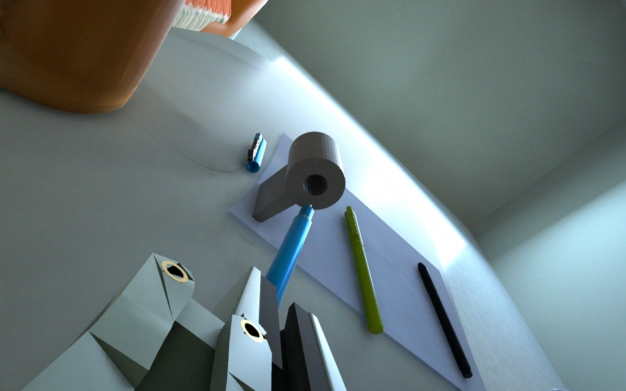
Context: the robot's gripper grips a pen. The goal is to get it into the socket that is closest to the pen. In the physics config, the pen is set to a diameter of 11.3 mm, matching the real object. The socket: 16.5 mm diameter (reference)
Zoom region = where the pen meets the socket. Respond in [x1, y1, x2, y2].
[260, 160, 360, 260]
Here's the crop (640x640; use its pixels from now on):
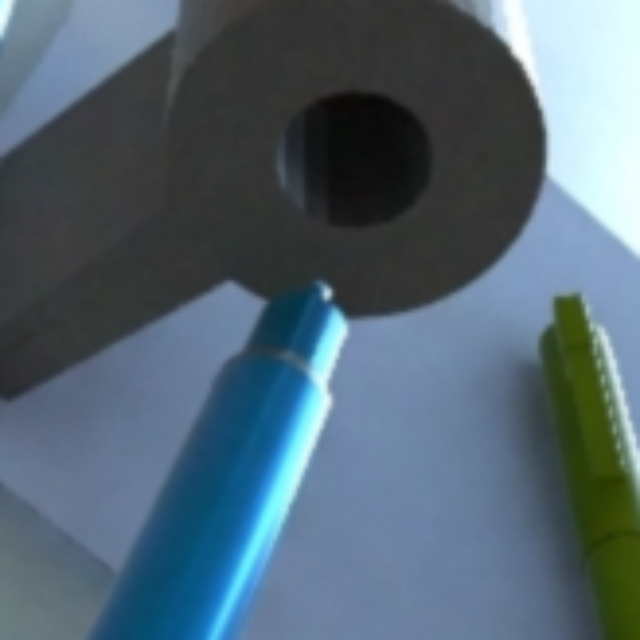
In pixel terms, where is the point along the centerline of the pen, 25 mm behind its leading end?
(267, 409)
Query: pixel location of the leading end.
(321, 289)
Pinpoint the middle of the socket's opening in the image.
(355, 160)
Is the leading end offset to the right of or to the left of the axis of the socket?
left
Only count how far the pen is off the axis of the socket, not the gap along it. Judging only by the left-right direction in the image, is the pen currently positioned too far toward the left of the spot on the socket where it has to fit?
Yes
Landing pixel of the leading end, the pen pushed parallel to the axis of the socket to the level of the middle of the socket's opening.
(320, 233)
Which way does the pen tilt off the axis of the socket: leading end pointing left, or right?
right
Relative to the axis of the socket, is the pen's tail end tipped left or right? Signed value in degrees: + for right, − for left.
-12
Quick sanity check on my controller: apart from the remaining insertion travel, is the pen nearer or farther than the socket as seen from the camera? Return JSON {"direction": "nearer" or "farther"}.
{"direction": "farther"}
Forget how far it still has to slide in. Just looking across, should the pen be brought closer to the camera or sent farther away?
closer
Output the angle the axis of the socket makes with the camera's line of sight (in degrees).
29
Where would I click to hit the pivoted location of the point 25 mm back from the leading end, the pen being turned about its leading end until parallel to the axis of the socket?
(322, 434)
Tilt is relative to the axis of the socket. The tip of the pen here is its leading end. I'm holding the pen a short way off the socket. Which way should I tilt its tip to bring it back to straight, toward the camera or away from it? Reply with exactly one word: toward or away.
toward
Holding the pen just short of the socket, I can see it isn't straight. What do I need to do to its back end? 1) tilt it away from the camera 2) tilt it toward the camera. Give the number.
1
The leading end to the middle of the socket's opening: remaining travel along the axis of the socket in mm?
11 mm
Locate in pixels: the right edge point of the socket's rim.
(434, 159)
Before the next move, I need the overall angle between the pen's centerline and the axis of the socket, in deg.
13
